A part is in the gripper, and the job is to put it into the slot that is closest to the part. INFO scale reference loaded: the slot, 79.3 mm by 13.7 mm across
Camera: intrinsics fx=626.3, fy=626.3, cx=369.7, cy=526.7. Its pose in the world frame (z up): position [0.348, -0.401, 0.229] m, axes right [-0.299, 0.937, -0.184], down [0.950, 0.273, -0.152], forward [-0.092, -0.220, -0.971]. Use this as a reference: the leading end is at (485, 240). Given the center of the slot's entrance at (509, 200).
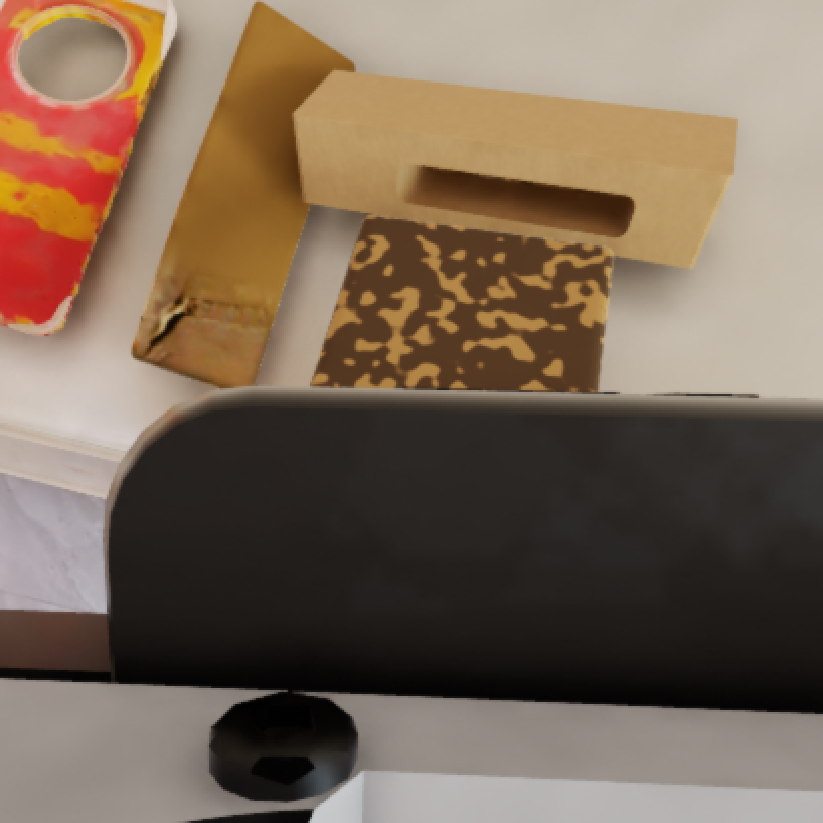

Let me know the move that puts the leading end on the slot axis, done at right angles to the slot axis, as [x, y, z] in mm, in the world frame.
[0.1, 1.7, -0.2]

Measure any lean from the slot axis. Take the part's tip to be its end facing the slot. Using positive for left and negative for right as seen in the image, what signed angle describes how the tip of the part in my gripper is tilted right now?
9°

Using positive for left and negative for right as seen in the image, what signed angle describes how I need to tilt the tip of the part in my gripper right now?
-9°

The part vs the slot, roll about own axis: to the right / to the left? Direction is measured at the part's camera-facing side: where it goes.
right

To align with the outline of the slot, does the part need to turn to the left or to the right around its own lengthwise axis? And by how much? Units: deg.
left, 3°

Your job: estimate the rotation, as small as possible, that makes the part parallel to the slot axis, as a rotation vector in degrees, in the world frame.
[3, -13, -5]

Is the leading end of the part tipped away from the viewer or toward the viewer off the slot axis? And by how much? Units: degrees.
toward, 10°

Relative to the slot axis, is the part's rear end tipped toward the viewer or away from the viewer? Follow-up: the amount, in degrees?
away, 10°

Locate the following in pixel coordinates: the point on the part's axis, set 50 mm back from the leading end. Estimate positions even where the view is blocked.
(456, 371)

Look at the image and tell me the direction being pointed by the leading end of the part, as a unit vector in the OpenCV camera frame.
[0.23, -0.91, 0.36]

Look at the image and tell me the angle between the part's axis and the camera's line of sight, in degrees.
43°

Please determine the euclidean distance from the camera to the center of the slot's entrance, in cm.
24.1 cm

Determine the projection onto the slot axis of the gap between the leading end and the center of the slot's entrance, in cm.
2.63 cm

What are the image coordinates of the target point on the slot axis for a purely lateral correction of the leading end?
(490, 242)

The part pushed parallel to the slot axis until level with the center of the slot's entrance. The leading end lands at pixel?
(504, 198)
